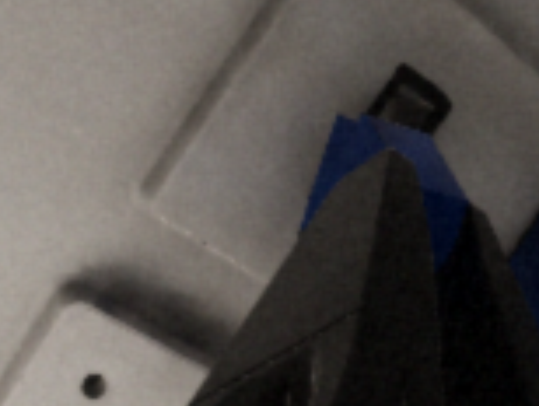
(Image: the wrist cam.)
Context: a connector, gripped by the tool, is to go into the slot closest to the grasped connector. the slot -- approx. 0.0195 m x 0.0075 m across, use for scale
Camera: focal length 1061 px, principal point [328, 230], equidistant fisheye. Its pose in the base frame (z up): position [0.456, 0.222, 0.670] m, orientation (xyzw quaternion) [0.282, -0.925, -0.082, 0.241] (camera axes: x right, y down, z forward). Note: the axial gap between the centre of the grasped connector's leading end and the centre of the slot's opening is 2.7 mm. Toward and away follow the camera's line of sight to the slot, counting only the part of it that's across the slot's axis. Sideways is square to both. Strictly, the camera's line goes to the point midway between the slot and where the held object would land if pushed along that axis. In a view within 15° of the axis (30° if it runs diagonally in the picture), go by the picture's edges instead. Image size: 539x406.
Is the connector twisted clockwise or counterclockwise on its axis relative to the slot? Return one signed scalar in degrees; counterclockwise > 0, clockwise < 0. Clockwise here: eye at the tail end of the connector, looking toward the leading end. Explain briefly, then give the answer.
Across its leading end, its midline runs from [317, 241] to [357, 119]
Matched to the slot, that would run from [301, 234] to [373, 127]
So it's rolled about 17° counterclockwise
So: 17

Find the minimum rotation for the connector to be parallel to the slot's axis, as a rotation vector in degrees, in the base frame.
[-1, 0, 0]

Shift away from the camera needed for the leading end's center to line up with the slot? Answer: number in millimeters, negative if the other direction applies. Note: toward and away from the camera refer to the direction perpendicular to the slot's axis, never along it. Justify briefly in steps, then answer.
Leading end at [337, 180], slot at [383, 149]
Gap along the axis ≈ 2.7 mm
Pushed straight in, it lands at [330, 176]
Its miss has a component of 34.2 px towards the camera
Scale that way ≈ 6.08 px/mm
Offset = 34.2 / 6.08 = 5.6 mm
So: 5.6

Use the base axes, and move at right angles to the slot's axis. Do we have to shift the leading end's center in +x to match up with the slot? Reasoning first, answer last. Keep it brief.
Move down in the image ≈ -7.0 mm, along [-0.11, 0.99, 0.00]
Move away from the camera ≈ 5.6 mm, along [-0.99, -0.11, 0.00]
x: -7.0 × -0.11 + 5.6 × -0.99 = -4.8 mm
So: no

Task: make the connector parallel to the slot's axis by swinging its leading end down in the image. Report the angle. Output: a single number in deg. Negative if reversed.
-1

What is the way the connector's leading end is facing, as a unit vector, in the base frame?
[-0.01, 0.02, -1.00]

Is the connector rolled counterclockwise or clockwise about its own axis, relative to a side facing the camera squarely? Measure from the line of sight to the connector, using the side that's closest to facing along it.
counterclockwise
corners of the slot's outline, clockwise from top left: [402, 80], [437, 108], [364, 217], [327, 192]
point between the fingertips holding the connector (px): [398, 193]
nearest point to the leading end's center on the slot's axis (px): [391, 154]
